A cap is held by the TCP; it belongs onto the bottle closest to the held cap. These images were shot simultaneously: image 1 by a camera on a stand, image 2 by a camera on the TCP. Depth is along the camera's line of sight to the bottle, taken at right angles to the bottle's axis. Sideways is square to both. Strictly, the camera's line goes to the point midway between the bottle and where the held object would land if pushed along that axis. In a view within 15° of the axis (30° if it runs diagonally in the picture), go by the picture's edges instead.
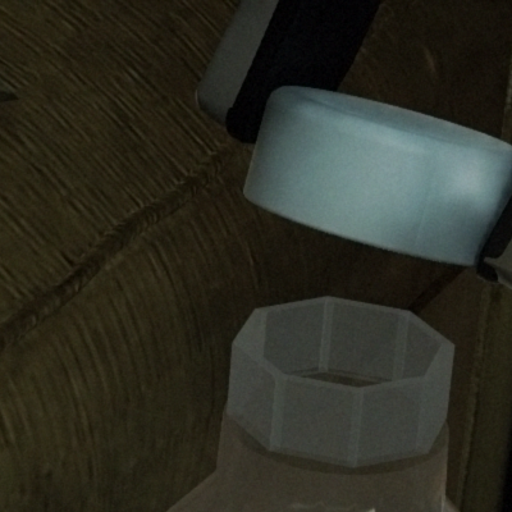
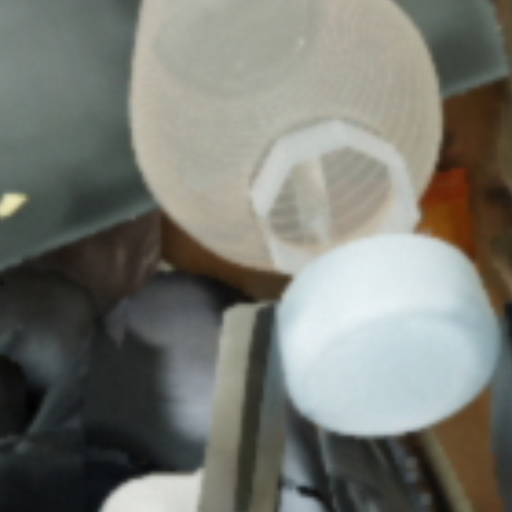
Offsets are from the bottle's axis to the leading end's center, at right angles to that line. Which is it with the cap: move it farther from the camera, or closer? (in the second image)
Move it closer to the camera, 12 mm.
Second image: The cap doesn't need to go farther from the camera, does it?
No, it doesn't.
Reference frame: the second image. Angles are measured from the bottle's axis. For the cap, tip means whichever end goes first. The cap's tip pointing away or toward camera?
toward
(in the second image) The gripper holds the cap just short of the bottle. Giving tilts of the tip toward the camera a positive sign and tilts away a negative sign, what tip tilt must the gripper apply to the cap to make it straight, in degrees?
-17°
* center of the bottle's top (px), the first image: (344, 342)
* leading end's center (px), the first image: (371, 230)
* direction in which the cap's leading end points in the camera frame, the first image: [-0.25, 0.95, 0.21]
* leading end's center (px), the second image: (379, 308)
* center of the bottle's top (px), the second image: (340, 217)
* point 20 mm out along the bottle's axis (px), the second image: (370, 277)
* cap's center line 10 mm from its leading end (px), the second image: (394, 361)
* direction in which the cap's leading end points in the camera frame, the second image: [-0.22, -0.64, 0.74]
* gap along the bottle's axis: 9 mm
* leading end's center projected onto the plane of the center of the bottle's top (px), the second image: (366, 281)
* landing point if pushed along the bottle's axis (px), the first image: (363, 300)
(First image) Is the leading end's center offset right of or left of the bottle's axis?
right
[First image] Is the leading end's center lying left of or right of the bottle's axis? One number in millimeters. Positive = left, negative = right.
-2
